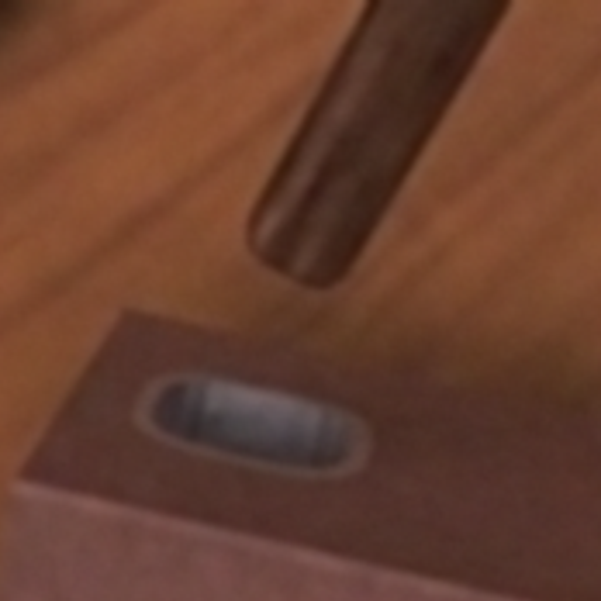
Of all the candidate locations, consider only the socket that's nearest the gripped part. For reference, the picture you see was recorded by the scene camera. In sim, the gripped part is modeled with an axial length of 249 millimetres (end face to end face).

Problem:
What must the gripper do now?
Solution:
Swing the gripped part's back end 16 degrees to the left and 15 degrees away from the viewer, pivoting on its leading end. Shift the gripped part 4.5 mm away from the viewer. Then guide it straight in.
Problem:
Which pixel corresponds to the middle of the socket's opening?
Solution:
[254, 423]
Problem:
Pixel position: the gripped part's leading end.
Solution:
[293, 252]
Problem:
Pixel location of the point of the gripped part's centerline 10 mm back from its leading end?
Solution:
[386, 91]
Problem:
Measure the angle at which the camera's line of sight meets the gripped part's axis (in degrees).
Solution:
61 degrees
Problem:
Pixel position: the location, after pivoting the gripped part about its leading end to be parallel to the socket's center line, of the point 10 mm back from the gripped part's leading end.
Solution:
[338, 55]
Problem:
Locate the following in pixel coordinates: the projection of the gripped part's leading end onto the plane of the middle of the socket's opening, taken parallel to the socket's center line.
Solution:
[248, 450]
